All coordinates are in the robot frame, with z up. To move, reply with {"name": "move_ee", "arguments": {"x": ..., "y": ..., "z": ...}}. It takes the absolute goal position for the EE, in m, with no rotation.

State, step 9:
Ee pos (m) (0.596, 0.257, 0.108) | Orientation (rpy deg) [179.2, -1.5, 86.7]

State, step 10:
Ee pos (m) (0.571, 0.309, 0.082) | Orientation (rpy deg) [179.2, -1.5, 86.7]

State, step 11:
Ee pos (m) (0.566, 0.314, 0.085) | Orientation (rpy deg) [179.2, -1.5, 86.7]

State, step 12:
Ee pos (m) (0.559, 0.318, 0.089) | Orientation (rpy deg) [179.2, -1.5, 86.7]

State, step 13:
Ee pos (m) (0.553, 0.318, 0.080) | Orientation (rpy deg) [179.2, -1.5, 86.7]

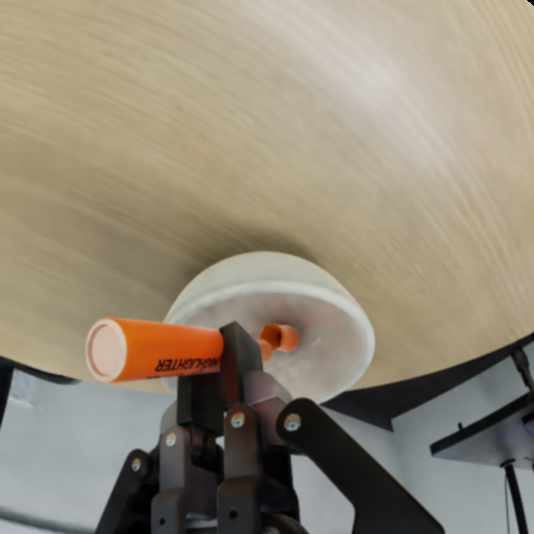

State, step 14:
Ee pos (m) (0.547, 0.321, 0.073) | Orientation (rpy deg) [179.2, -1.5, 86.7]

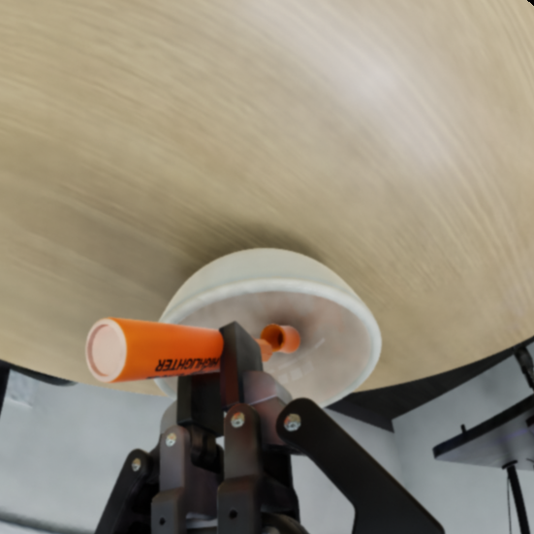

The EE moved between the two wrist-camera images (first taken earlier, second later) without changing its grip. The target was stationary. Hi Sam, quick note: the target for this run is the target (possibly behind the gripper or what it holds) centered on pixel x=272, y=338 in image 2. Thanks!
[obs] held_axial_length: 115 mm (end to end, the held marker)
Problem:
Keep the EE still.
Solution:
{"name": "move_ee", "arguments": {"x": 0.547, "y": 0.321, "z": 0.073}}
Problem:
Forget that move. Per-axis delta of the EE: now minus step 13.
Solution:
(-0.006, 0.003, -0.007)
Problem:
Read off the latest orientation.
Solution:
[179.2, -1.5, 86.7]
